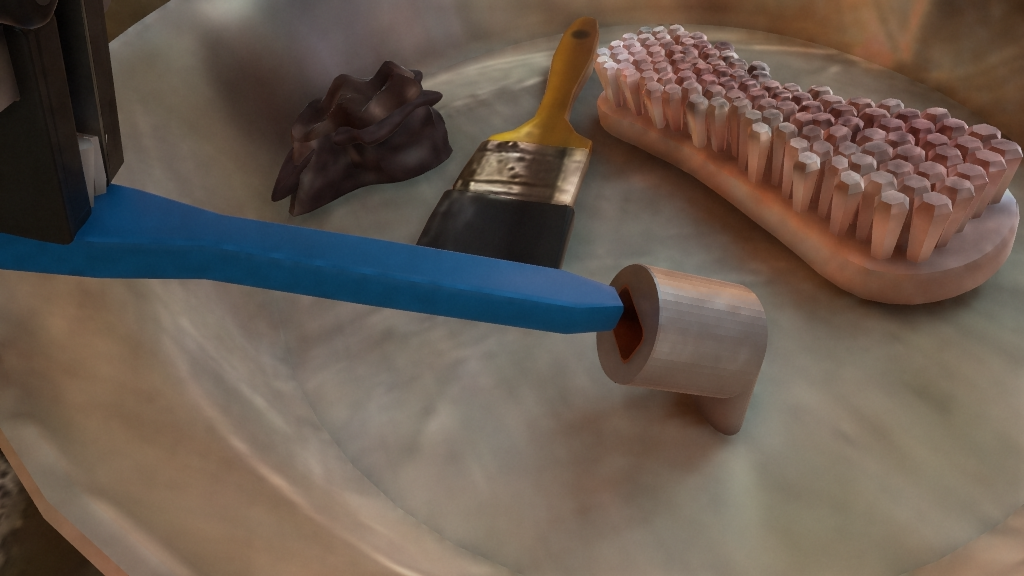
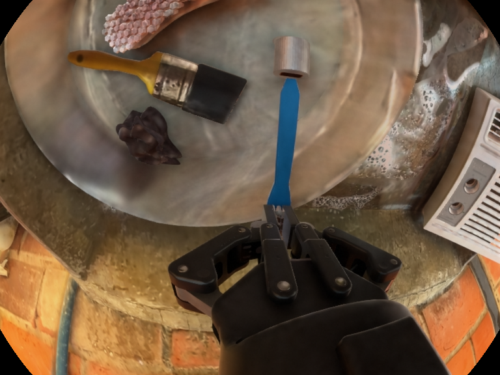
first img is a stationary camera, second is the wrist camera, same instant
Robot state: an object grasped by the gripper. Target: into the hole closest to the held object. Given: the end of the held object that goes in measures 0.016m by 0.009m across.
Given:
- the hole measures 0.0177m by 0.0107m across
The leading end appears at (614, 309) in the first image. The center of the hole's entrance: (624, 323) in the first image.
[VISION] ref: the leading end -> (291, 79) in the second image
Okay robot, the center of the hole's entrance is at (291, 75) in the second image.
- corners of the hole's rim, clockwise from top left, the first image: (626, 282), (645, 336), (623, 364), (607, 310)
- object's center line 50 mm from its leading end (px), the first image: (407, 276)
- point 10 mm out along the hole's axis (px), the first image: (588, 316)
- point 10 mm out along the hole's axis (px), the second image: (290, 86)
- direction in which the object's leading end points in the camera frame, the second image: [0.06, -0.95, -0.32]
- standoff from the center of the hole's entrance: 4.6 mm
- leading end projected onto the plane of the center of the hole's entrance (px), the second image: (291, 74)
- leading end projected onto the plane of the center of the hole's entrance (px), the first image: (630, 312)

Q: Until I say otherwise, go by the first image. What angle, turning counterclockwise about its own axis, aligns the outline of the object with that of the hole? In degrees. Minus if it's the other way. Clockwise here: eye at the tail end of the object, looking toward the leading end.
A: -9

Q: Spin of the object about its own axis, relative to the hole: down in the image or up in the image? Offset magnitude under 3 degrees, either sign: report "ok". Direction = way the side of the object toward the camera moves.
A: up

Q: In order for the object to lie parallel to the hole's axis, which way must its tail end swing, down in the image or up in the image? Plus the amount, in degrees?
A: up, 1 degree

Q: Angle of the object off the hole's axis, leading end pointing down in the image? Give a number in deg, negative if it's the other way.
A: -1

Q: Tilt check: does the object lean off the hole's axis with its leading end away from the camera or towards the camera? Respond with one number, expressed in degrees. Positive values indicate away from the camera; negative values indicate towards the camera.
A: -1

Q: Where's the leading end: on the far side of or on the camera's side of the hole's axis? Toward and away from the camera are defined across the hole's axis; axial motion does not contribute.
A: camera's side

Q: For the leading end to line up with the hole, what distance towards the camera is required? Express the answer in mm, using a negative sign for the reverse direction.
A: -1.9

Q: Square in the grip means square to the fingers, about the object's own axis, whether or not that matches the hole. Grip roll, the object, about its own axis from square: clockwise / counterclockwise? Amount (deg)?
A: counterclockwise, 10 degrees

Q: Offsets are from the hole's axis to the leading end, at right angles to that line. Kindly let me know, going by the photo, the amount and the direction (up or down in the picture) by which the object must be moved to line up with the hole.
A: Down, 2.9 mm

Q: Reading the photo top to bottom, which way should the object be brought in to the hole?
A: Toward the bottom
